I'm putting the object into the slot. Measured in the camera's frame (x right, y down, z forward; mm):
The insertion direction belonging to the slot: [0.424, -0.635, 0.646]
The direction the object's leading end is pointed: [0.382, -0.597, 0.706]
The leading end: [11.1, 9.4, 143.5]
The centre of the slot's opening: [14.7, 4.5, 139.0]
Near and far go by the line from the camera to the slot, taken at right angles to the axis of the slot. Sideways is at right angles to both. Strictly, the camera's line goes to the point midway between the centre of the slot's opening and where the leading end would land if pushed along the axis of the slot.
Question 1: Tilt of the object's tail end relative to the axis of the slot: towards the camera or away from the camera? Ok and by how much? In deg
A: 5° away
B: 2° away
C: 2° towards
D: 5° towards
D
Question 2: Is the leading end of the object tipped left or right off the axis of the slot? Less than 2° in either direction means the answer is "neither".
neither
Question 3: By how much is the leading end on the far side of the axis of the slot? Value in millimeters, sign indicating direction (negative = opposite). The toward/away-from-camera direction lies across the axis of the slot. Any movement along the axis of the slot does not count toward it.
+7.3
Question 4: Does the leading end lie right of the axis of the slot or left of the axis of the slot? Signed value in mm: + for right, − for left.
-1.3
